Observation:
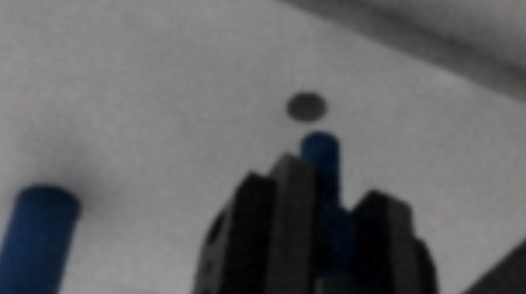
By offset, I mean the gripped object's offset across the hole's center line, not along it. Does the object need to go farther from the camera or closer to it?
Farther from the camera, by 6.2 mm.
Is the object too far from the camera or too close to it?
Too close to the camera, by 6.2 mm.
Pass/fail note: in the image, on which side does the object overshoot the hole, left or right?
Right
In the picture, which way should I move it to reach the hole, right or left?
left
